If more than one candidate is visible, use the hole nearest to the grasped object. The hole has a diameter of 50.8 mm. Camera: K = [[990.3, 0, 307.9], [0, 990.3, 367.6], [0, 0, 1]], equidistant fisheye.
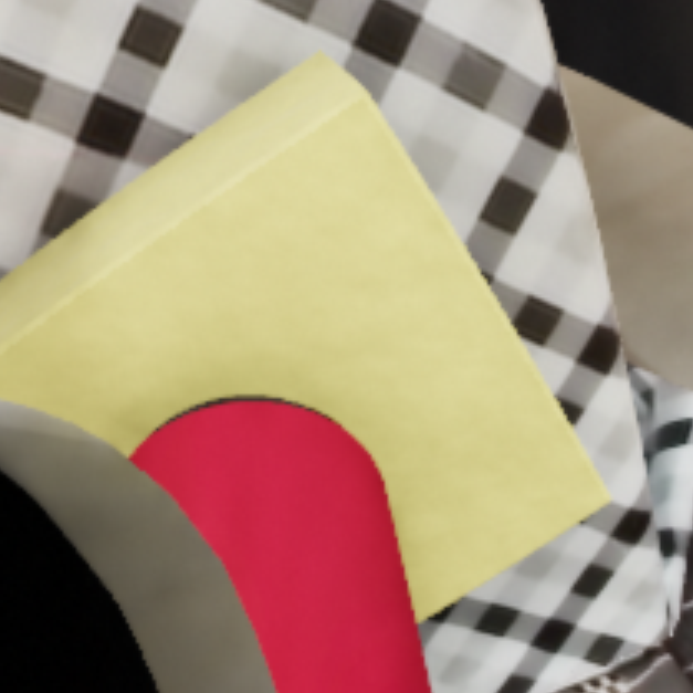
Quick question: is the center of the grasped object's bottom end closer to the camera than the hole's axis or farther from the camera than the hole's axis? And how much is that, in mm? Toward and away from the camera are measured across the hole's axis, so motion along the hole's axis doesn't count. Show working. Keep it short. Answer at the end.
Leading end at (244, 497), hole at (245, 511)
Gap along the axis ≈ 6.8 mm
Pushed straight in, it lands at (240, 477)
Its miss has a component of 34.1 px closer to the camera
Scale that way ≈ 4.25 px/mm
Offset = 34.1 / 4.25 = 8.0 mm
So: 8.0 mm closer
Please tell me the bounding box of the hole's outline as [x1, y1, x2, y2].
[114, 396, 374, 609]
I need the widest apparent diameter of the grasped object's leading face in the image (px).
243
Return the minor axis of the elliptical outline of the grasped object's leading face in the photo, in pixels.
196
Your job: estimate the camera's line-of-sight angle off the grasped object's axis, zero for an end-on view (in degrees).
36
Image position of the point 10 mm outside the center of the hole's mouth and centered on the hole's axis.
(252, 542)
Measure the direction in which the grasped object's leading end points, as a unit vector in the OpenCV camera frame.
[-0.12, -0.47, 0.87]
